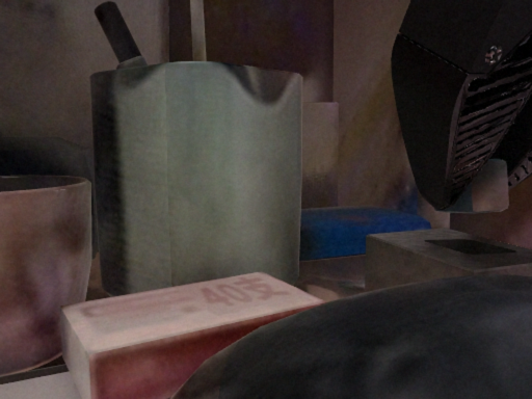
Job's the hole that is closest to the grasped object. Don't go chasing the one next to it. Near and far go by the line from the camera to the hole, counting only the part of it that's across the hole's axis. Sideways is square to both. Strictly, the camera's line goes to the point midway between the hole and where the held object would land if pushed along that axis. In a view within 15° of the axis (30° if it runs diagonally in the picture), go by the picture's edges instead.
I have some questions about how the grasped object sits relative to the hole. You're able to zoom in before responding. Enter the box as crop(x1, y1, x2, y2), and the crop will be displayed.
crop(370, 140, 530, 300)
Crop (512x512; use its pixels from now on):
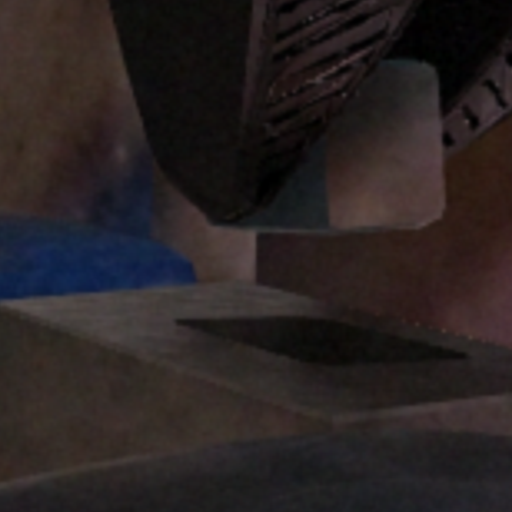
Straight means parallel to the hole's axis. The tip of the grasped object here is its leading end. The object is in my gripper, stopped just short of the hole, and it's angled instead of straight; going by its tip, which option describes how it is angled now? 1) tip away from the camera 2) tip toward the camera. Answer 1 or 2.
2
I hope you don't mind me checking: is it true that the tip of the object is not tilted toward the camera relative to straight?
No
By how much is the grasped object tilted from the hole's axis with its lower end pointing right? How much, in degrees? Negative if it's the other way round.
5.3
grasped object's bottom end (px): (319, 229)
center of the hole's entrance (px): (314, 337)
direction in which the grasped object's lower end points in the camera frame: [0.07, 1.00, 0.03]
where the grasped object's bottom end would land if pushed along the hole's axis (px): (314, 337)
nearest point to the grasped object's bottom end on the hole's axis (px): (319, 229)
